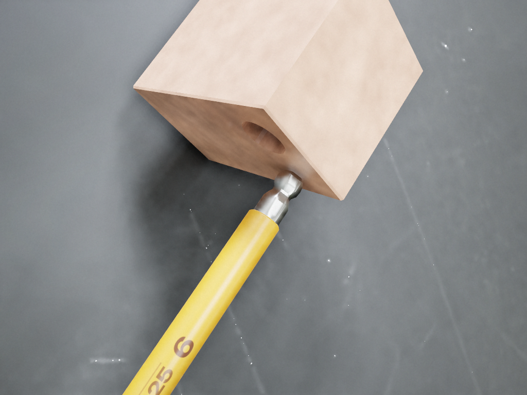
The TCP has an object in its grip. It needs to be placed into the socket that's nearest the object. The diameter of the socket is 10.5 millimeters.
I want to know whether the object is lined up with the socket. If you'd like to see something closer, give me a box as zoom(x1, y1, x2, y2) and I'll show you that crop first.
zoom(180, 50, 390, 260)
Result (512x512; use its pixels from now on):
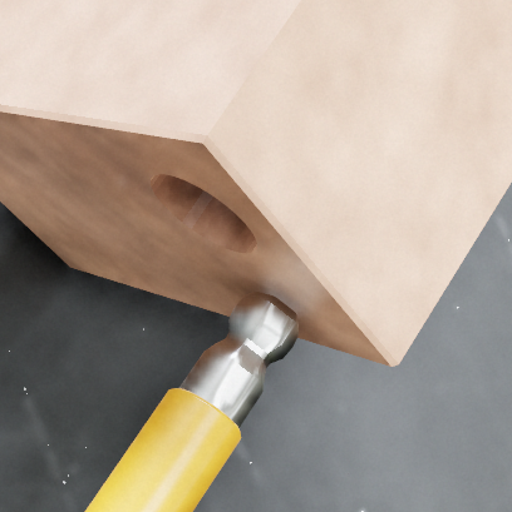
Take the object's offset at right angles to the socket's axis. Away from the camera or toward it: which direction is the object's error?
Away from the camera.
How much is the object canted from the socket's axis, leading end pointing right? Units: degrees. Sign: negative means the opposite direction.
1
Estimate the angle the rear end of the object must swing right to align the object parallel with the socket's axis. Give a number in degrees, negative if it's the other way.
1
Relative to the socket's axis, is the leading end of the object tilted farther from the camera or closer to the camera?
Farther
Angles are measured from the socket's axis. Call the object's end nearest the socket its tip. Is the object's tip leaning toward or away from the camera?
It's leaning away from the camera.
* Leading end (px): [277, 306]
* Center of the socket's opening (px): [203, 214]
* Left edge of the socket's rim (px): [150, 179]
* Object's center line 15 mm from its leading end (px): [185, 442]
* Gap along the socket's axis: 0.7 mm
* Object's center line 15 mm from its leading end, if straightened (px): [187, 445]
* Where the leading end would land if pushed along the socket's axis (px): [281, 301]
